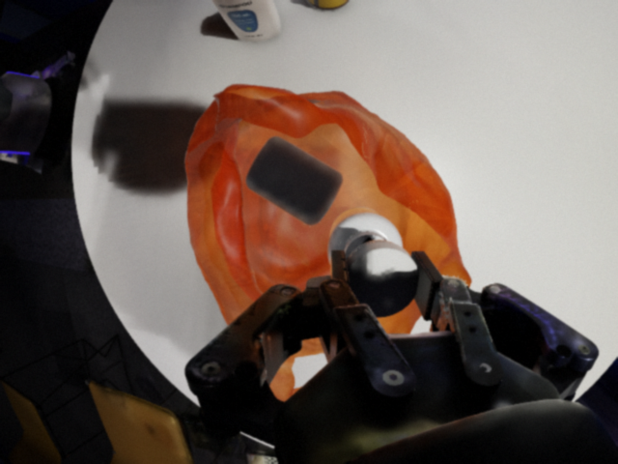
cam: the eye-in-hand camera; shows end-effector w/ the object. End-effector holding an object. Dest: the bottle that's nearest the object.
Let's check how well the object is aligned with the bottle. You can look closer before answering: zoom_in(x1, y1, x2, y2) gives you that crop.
zoom_in(330, 210, 450, 330)
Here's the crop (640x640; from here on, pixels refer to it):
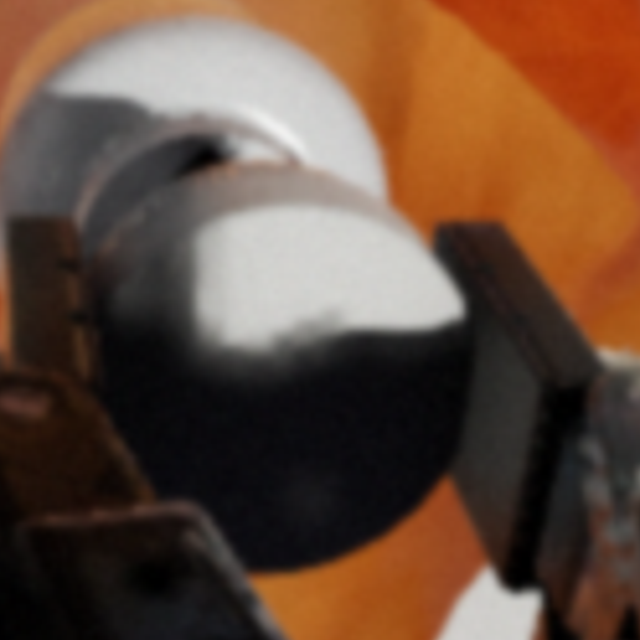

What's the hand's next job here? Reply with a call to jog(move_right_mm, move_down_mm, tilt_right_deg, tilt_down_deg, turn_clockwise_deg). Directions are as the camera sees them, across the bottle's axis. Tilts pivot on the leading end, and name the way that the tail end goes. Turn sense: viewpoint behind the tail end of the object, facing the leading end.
jog(-1.5, 0.8, -3, -9, 0)

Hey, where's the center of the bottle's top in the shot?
x=206, y=263

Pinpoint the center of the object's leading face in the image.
x=250, y=328

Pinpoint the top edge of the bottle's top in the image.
x=210, y=131

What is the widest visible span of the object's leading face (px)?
352

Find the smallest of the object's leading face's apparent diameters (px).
313

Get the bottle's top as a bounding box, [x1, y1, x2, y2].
[74, 131, 335, 389]

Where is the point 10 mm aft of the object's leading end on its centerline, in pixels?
x=267, y=370

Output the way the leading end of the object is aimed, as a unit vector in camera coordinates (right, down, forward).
[0.04, -0.30, 0.95]

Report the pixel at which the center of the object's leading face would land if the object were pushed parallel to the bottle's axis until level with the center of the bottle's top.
x=218, y=256
